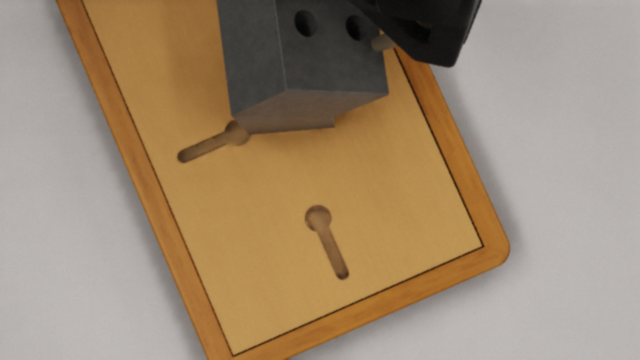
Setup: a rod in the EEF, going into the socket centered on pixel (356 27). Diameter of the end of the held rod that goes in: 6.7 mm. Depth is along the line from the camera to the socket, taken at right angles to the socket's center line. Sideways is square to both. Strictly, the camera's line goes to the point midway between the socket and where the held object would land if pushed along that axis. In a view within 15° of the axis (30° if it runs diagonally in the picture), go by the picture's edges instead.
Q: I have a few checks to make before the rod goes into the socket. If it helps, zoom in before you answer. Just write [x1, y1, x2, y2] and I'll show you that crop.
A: [320, 0, 430, 110]
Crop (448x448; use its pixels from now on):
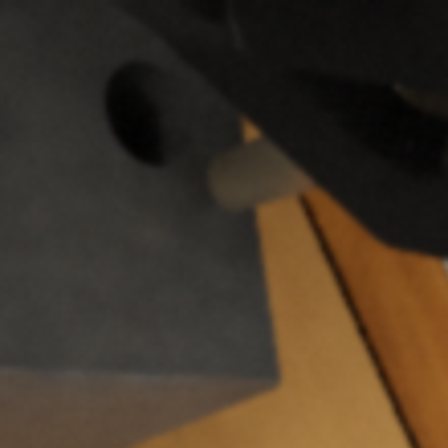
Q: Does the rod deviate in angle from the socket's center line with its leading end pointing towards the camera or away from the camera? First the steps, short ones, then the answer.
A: Leading end at (230, 181)
20 mm back along its center line: (388, 126)
If it were straight, that would be at (392, 107)
The difference has a component of 11.0 px towards the camera
At about 8.87 px/mm, that's 11.0 / 8.87 = 1.2 mm
Its tail end leans asin(1.2 / 20) = 3° that way, so its leading end points away from the camera
So: away
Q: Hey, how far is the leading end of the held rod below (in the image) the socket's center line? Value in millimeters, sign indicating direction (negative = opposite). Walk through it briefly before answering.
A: Leading end at (230, 181), socket at (149, 113)
Gap along the axis ≈ 3.6 mm
Pushed straight in, it lands at (203, 194)
Its miss has a component of 96.2 px down in the image
Scale that way ≈ 12.21 px/mm
Offset = 96.2 / 12.21 = 7.9 mm
So: 7.9
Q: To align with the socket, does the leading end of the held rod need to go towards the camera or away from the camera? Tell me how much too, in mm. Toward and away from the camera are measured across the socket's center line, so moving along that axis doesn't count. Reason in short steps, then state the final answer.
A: Leading end at (230, 181), socket at (149, 113)
Gap along the axis ≈ 3.6 mm
Pushed straight in, it lands at (203, 194)
Its miss has a component of 14.6 px away from the camera
Scale that way ≈ 8.81 px/mm
Offset = 14.6 / 8.81 = 1.7 mm
So: 1.7 mm towards
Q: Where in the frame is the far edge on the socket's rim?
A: (185, 96)
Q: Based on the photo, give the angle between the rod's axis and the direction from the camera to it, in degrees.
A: 41
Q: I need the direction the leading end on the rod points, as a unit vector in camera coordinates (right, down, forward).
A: [-0.58, 0.13, 0.80]
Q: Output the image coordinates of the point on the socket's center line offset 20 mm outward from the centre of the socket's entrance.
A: (307, 36)
